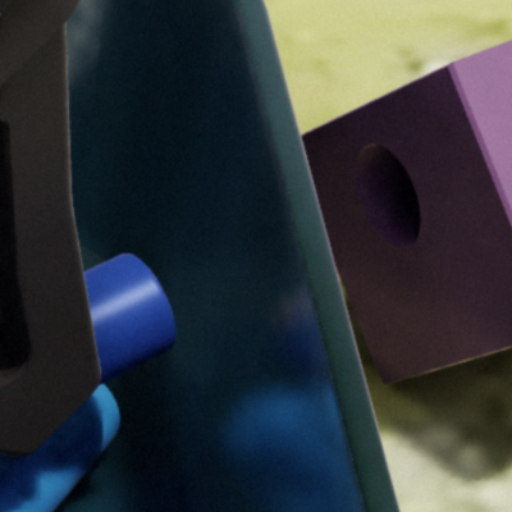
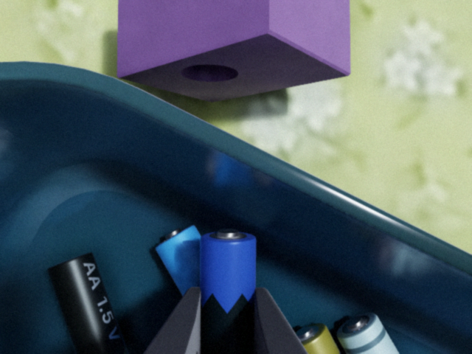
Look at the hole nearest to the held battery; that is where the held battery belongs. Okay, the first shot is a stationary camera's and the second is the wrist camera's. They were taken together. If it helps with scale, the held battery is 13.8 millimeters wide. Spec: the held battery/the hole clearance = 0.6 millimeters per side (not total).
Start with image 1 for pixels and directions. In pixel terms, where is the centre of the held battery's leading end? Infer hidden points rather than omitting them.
(158, 295)

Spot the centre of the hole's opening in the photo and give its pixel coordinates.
(387, 195)

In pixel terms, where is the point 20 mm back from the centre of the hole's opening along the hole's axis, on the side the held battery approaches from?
(266, 244)

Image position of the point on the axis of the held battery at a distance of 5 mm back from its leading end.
(125, 311)

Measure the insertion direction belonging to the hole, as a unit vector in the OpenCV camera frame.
[0.83, -0.33, 0.46]

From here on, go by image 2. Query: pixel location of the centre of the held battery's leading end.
(228, 230)

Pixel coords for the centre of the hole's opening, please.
(209, 73)

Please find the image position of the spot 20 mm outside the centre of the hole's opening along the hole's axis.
(209, 150)

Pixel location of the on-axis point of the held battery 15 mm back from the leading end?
(227, 289)

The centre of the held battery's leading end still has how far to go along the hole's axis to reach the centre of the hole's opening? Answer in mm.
40 mm

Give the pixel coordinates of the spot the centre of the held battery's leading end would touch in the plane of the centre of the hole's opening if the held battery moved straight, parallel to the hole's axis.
(228, 70)

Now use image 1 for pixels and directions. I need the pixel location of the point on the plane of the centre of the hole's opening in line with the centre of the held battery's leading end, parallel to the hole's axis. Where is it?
(409, 196)

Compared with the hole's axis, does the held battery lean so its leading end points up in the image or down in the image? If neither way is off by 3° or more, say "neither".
Up

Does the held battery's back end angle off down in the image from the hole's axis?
Yes

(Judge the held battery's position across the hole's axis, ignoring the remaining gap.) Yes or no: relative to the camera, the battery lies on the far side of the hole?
No

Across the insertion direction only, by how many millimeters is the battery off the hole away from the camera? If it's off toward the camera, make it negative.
-6 mm

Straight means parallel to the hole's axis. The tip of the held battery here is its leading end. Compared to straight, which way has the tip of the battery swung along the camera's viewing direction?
Toward the camera

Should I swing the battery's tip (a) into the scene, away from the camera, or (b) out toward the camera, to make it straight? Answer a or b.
a

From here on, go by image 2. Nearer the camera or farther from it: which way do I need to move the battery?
Farther from it.

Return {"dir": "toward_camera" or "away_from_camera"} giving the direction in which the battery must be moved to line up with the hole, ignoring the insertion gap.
{"dir": "away_from_camera"}

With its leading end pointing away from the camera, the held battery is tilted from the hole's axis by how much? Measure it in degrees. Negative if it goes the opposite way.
-6

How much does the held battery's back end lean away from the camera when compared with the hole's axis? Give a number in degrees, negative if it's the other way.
+6
